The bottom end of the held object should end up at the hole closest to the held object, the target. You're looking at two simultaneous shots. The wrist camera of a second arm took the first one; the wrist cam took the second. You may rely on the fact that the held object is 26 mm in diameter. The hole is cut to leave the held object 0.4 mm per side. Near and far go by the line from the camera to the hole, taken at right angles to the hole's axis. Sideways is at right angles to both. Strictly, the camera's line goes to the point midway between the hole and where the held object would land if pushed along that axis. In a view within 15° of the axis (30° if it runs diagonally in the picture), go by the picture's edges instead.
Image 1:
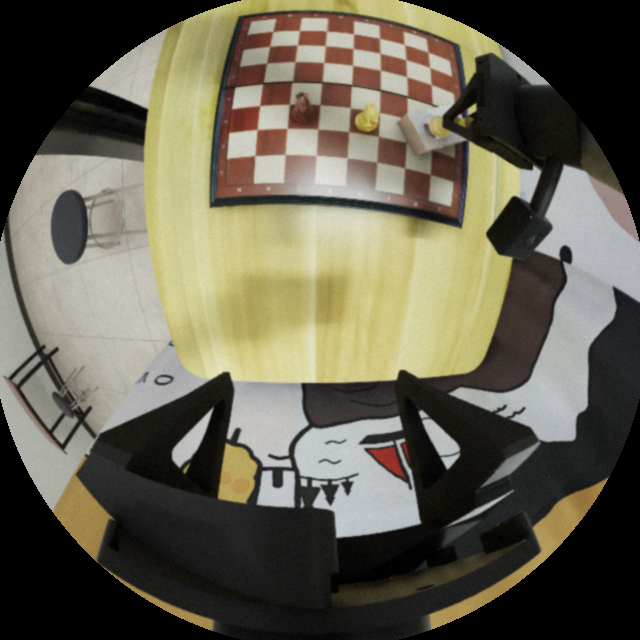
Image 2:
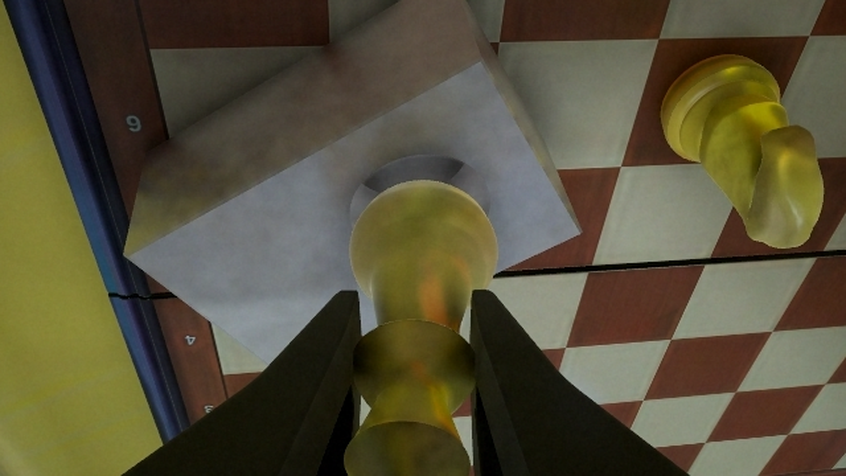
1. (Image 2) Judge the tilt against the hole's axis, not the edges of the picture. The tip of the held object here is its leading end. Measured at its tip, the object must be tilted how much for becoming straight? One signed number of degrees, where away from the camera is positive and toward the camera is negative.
-11°
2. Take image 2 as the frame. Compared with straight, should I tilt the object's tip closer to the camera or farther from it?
Closer to the camera.
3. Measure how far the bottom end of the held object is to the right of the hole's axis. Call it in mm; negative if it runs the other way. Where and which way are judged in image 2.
-0.2
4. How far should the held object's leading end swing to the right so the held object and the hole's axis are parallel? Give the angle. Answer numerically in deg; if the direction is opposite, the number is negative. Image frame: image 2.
-9
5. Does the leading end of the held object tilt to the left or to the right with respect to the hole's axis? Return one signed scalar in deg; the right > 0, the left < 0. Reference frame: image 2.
9
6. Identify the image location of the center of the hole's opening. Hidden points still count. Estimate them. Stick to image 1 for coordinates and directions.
(434, 128)
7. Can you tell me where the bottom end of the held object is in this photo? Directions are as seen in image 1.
(437, 126)
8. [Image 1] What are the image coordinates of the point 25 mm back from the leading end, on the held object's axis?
(452, 125)
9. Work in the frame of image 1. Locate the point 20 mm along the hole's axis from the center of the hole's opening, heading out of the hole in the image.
(442, 123)
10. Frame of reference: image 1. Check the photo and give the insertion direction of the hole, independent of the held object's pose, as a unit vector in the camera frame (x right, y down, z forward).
[-0.03, -0.45, 0.89]
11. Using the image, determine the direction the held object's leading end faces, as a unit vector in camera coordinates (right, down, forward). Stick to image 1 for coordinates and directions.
[-0.20, -0.59, 0.78]
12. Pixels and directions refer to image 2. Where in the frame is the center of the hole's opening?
(420, 211)
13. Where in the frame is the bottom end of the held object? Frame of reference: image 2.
(424, 237)
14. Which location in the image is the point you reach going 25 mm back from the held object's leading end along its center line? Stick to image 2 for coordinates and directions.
(417, 328)
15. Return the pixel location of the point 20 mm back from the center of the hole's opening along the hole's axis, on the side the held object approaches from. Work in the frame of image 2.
(435, 289)
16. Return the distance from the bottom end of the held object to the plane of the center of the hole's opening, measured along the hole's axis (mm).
7.6
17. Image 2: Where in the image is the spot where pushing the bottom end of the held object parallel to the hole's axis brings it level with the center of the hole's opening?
(419, 209)
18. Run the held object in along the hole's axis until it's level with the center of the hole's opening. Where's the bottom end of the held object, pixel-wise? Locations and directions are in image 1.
(434, 128)
